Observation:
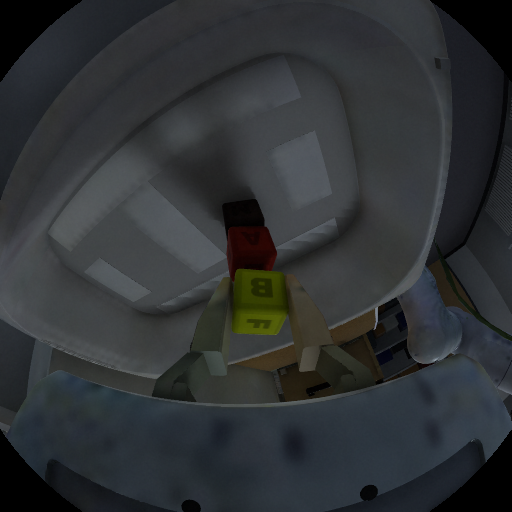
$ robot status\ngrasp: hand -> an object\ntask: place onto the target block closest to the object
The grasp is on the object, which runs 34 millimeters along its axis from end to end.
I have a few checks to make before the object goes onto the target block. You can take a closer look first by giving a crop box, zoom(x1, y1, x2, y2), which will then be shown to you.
zoom(200, 210, 320, 330)
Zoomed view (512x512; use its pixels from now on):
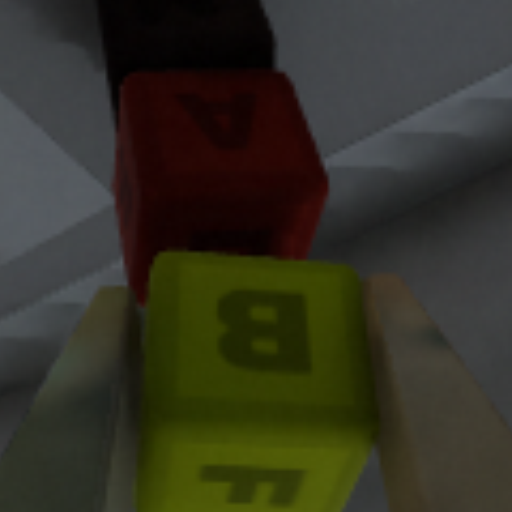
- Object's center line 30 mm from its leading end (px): (249, 464)

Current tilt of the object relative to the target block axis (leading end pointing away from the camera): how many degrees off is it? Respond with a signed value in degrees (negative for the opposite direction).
7

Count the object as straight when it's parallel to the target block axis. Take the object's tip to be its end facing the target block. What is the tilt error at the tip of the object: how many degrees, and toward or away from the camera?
7° away from the camera

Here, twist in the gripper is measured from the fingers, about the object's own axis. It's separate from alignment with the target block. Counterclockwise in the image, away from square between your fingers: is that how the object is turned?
No
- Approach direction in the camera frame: [-0.21, -0.73, 0.65]
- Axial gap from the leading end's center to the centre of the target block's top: 13.9 mm

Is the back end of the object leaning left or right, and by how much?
Left, 10°

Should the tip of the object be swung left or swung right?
It should be swung left.
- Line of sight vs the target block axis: 53°
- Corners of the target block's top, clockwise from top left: (150, 198), (331, 189), (294, 300), (136, 312)
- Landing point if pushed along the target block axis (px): (228, 254)
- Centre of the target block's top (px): (229, 254)
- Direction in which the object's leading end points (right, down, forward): [-0.02, -0.68, 0.73]
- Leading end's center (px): (244, 315)

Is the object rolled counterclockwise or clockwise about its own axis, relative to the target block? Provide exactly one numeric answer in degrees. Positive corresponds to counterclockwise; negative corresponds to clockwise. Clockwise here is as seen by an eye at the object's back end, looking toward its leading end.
1
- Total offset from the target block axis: 0.2 mm
